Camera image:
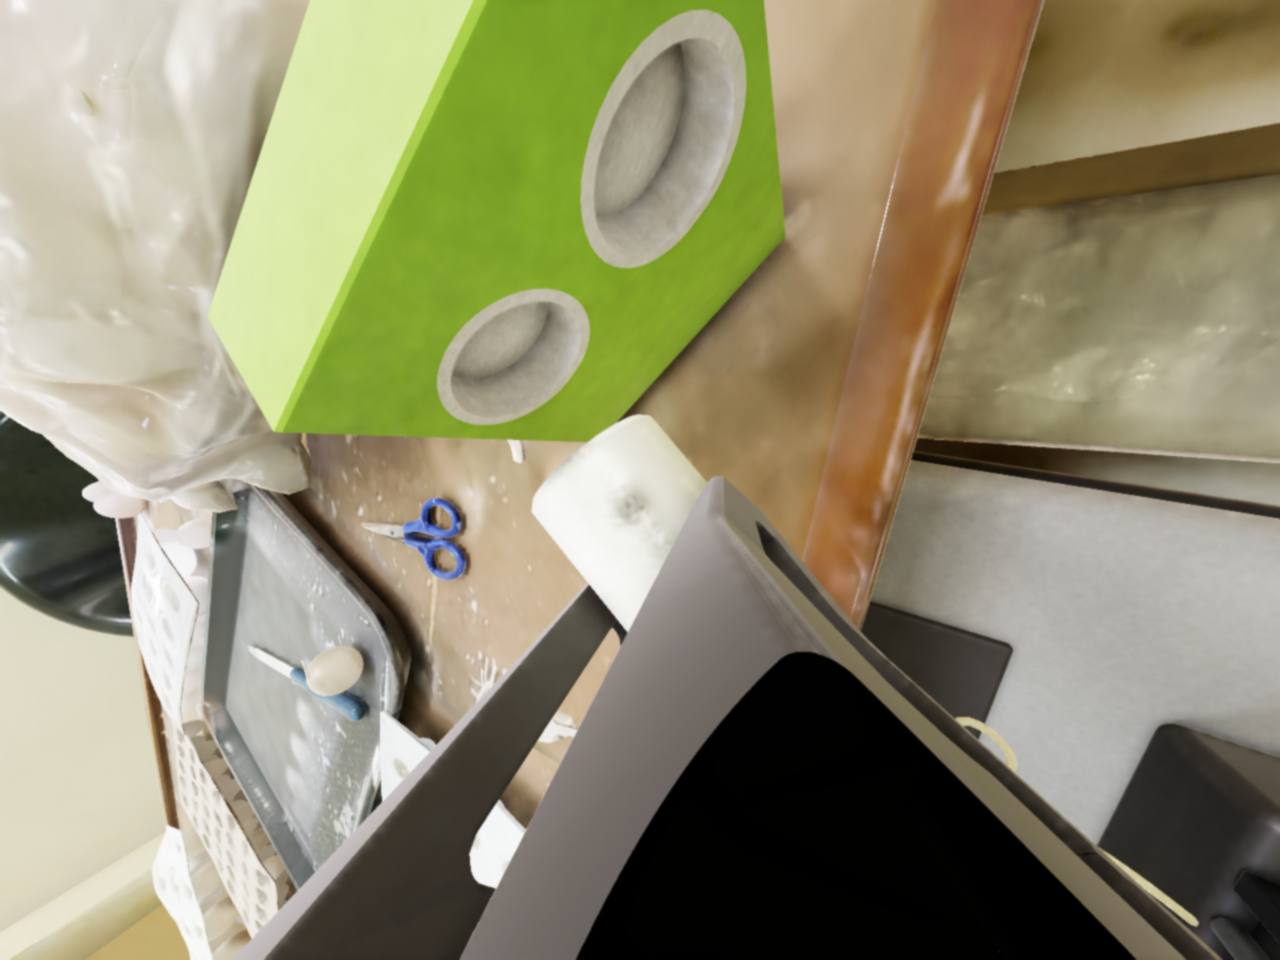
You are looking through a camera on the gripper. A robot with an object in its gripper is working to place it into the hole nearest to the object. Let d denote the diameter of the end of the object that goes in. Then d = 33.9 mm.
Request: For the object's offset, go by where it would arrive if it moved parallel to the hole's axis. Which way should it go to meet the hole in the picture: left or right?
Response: Right
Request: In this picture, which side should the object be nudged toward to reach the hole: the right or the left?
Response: It should be nudged toward the right.
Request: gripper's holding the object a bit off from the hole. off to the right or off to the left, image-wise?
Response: to the left
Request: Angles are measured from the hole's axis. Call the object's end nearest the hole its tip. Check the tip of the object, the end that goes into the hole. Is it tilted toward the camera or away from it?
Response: Toward the camera
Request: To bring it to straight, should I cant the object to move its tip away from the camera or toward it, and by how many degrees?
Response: Tip away from the camera, 8.5°
